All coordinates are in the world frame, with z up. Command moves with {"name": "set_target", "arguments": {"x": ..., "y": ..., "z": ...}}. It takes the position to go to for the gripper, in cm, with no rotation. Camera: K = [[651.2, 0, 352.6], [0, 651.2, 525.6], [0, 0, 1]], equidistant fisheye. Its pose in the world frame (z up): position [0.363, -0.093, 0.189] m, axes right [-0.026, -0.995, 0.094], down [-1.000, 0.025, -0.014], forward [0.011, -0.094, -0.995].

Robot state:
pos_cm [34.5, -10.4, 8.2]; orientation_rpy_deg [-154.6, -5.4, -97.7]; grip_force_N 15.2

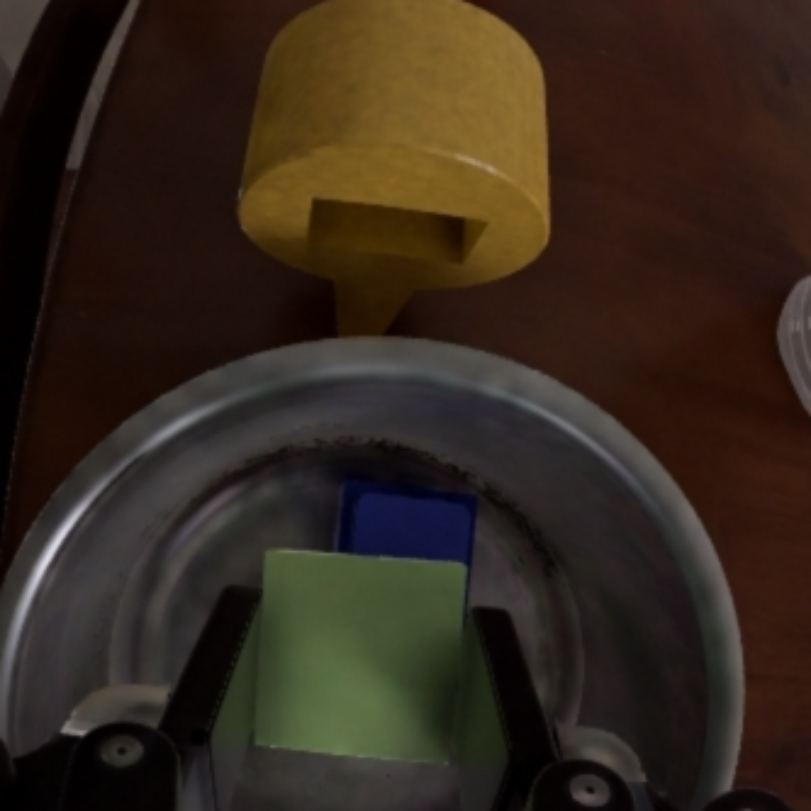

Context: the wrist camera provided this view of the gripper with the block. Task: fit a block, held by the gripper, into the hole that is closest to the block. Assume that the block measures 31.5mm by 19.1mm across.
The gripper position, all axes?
[34.5, -10.4, 8.2]

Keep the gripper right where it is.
{"name": "set_target", "arguments": {"x": 34.5, "y": -10.4, "z": 8.2}}
